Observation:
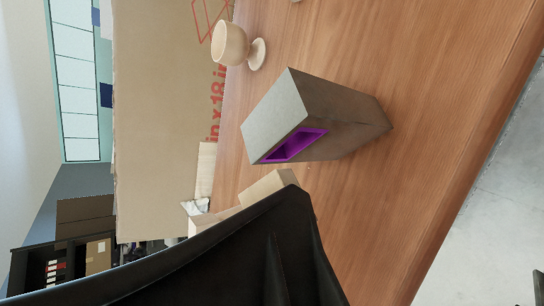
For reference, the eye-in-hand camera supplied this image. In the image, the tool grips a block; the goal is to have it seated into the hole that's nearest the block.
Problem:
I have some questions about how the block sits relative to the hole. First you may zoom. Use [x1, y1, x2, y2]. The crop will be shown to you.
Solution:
[120, 76, 350, 306]
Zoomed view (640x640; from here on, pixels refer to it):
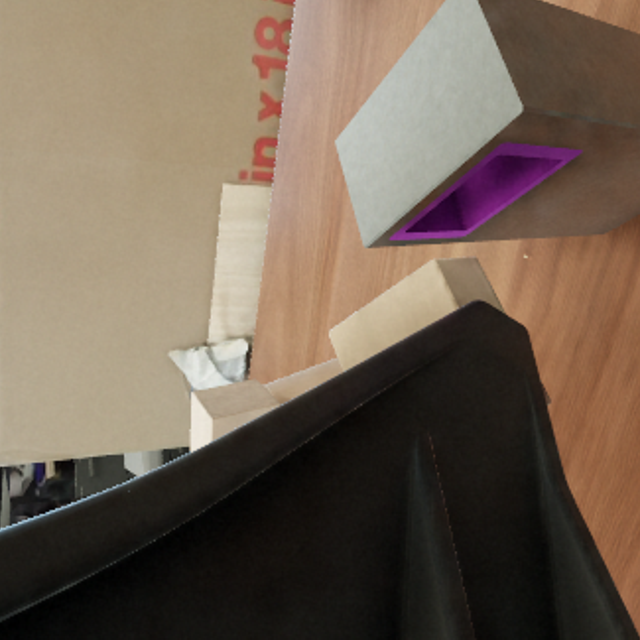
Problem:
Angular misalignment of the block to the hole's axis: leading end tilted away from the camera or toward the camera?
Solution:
toward
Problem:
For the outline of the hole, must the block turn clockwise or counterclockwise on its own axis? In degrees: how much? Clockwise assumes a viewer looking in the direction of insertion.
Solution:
counterclockwise, 16°
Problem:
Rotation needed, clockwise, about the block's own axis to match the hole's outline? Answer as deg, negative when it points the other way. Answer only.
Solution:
-16
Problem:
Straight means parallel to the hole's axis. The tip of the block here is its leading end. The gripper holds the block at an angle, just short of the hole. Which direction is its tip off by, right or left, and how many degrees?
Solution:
Left, 8 degrees
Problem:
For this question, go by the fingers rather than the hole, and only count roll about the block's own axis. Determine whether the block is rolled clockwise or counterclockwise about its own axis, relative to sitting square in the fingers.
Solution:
clockwise
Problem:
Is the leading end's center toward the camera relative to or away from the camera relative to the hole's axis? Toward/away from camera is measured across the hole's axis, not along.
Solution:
toward
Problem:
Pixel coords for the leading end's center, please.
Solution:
(401, 293)
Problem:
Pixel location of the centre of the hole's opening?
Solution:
(480, 198)
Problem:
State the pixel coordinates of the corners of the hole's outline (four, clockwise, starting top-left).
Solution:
(403, 233), (497, 154), (564, 159), (466, 230)
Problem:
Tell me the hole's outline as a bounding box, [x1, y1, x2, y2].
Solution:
[403, 154, 564, 233]
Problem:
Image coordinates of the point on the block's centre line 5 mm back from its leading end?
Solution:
(412, 317)
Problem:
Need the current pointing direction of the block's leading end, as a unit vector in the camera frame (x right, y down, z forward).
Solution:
[-0.42, -0.85, 0.32]
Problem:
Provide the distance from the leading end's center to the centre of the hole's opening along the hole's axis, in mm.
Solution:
15.0 mm
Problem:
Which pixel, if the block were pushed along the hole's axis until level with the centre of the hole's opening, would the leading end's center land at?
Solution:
(380, 222)
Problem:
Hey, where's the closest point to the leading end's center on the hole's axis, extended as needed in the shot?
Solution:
(504, 265)
